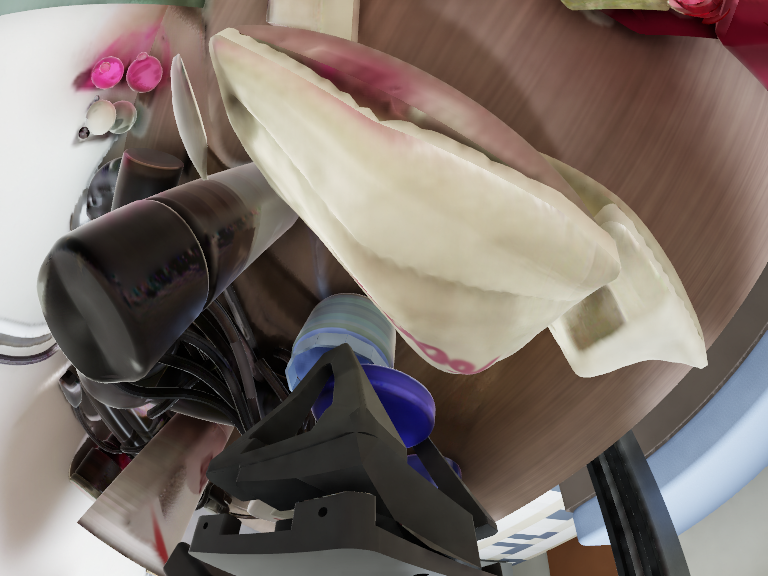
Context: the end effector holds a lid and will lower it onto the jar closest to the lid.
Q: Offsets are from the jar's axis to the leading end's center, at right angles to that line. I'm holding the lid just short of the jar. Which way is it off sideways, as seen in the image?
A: Right.
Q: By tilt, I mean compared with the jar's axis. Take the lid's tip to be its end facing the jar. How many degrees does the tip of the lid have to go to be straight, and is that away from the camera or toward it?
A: 7°, away from the camera
